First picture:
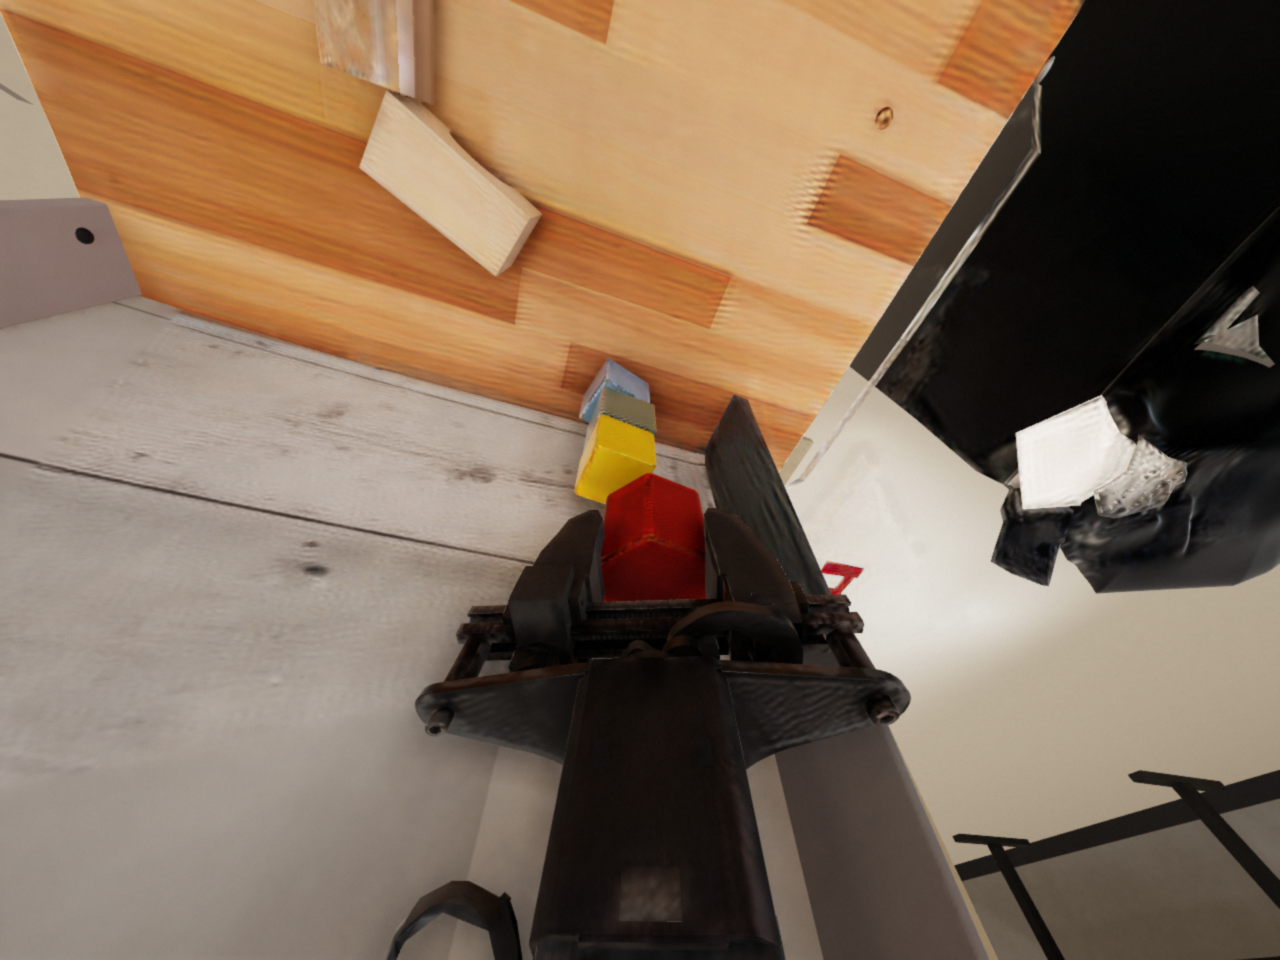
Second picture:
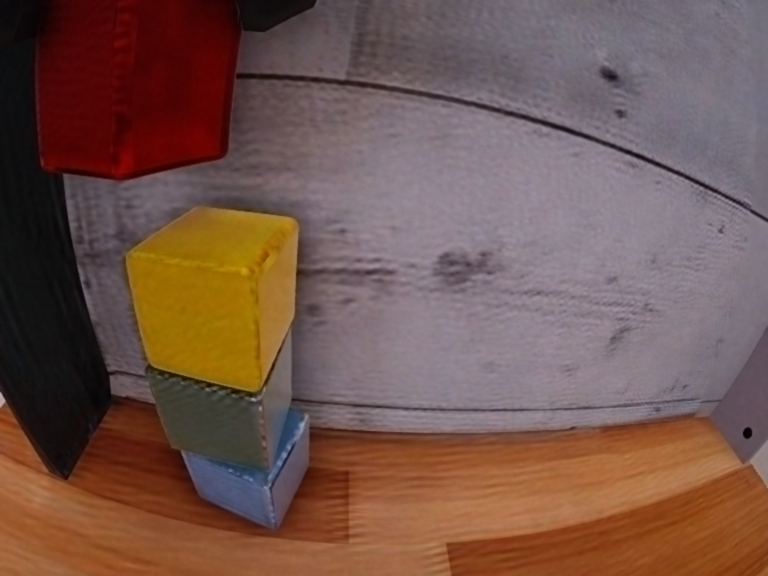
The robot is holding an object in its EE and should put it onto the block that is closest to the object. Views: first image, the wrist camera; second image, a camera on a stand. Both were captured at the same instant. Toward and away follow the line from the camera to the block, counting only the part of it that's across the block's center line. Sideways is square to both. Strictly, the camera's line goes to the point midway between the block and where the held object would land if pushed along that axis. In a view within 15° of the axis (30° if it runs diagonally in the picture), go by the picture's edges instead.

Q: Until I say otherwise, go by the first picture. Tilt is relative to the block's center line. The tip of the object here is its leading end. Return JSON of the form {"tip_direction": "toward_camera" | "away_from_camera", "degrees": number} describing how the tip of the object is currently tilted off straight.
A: {"tip_direction": "away_from_camera", "degrees": 6}
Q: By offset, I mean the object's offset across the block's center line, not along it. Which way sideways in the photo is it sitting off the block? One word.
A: right
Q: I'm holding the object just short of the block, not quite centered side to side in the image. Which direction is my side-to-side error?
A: Rightward.
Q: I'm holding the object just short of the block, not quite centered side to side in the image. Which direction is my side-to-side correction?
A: Leftward.
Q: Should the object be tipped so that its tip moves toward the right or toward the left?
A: Its tip should move toward the left.
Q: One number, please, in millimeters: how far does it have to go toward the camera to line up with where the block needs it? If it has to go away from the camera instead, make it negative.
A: +4.7 mm
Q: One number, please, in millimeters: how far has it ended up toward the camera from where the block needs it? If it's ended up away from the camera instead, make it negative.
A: -4.7 mm
